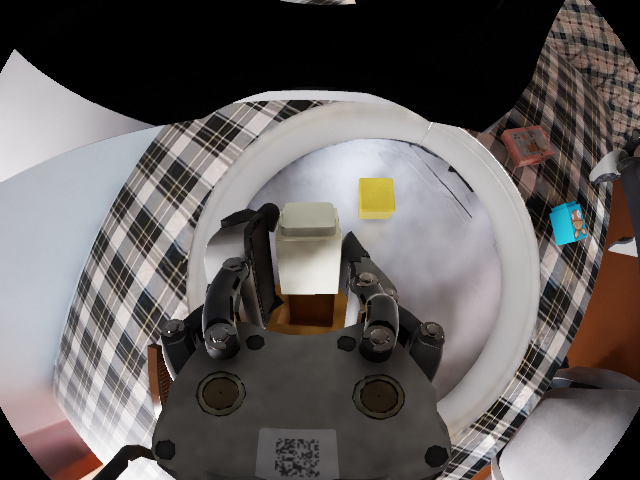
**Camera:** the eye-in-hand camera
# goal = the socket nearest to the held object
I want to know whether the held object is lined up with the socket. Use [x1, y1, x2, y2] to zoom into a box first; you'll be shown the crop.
[230, 170, 450, 390]
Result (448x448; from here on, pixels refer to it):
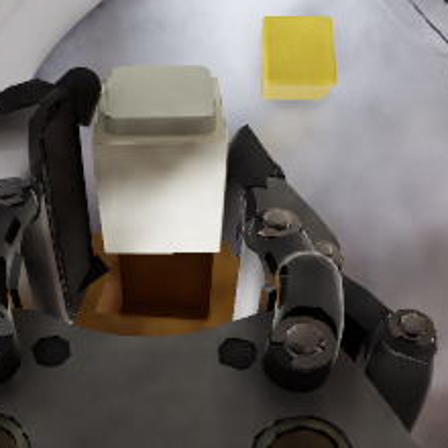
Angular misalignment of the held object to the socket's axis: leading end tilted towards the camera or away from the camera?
away
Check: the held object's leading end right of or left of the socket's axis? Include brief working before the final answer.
Leading end at (162, 213), socket at (158, 281)
Gap along the axis ≈ 25.5 mm
Pushed straight in, it lands at (165, 282)
Its miss has a component of 6.5 px right
Scale that way ≈ 3.17 px/mm
Offset = 6.5 / 3.17 = 2.1 mm
So: right
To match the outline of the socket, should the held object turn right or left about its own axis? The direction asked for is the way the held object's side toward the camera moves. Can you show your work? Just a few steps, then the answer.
Across its leading end, its midline runs from (109, 214) to (215, 213)
Matched to the socket, that would run from (110, 209) to (215, 217)
So it's rolled about 7° right
So: left
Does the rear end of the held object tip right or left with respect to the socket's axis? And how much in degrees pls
0 deg
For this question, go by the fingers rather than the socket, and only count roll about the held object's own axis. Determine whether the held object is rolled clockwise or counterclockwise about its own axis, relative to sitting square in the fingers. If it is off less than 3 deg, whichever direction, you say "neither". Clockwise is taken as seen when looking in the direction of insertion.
neither
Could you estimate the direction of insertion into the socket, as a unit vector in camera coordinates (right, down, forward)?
[0.01, 0.91, 0.41]
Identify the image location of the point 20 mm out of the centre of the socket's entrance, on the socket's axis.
(156, 229)
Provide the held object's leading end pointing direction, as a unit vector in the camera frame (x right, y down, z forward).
[-0.01, 0.81, 0.58]
